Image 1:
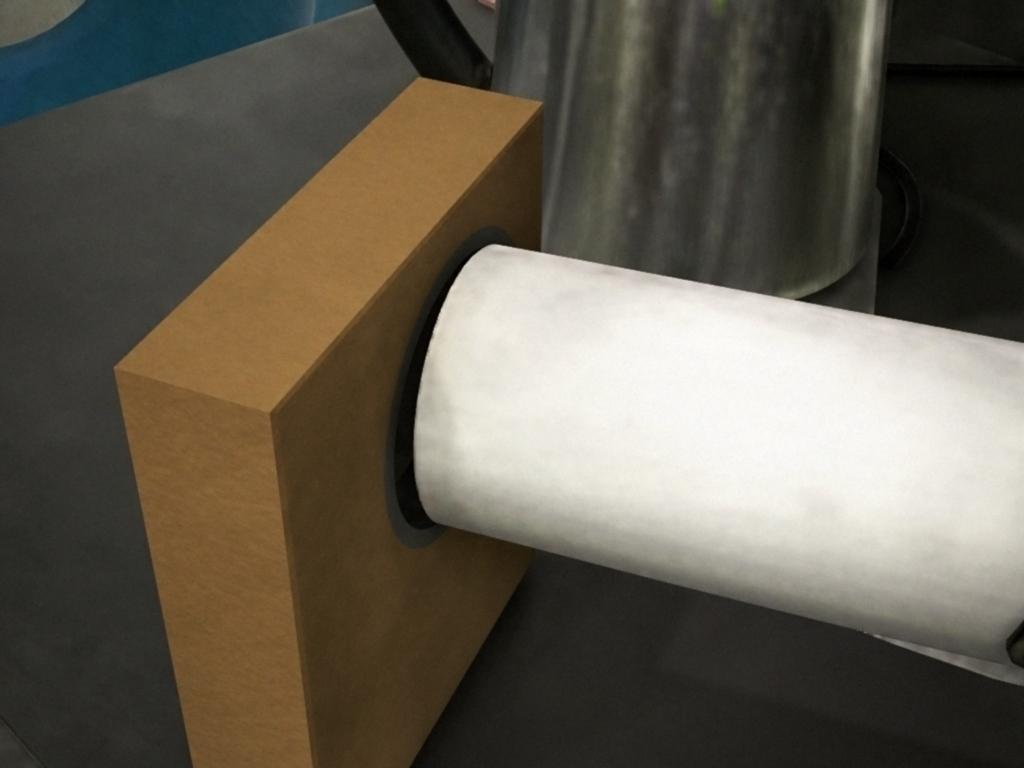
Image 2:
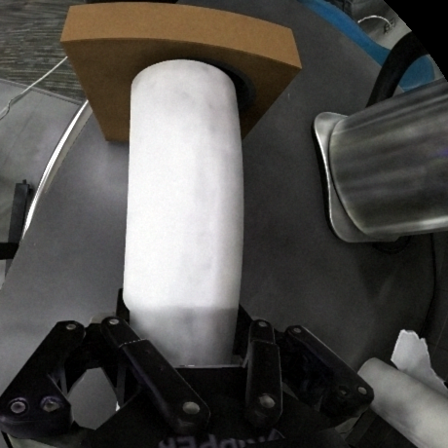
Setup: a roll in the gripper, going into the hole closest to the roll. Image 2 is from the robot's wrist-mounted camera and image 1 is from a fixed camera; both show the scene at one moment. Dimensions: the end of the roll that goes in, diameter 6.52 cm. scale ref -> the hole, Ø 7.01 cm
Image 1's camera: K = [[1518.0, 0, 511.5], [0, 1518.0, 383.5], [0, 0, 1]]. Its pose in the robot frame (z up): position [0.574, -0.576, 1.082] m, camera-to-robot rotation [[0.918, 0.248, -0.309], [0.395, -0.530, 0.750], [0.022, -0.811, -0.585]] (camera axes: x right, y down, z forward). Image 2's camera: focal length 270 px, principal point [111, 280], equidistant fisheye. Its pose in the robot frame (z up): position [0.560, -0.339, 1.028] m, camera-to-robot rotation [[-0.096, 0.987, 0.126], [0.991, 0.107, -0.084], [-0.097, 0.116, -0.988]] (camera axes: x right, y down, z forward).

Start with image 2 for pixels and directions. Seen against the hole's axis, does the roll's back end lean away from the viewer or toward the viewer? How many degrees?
Toward, 1°
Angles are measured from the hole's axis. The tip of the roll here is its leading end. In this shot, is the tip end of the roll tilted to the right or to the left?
It's tilted to the left.
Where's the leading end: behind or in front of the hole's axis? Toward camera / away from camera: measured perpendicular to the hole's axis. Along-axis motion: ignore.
In front
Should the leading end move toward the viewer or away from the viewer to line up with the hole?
Away
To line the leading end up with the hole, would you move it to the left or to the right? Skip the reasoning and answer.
Right
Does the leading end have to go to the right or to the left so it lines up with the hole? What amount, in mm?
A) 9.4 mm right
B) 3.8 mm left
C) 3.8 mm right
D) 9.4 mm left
A
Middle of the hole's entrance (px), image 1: [459, 389]
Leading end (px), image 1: [467, 384]
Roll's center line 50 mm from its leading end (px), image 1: [679, 429]
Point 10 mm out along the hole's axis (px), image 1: [497, 399]
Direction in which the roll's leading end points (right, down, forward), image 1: [-0.94, -0.20, 0.28]
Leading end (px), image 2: [183, 91]
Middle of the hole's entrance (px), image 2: [197, 93]
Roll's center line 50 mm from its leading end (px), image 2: [185, 162]
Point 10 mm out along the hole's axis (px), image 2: [197, 105]
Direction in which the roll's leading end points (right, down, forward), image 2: [0.04, -0.99, -0.09]
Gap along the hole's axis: 7.4 mm
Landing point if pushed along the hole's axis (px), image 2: [183, 82]
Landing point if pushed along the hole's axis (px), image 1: [438, 376]
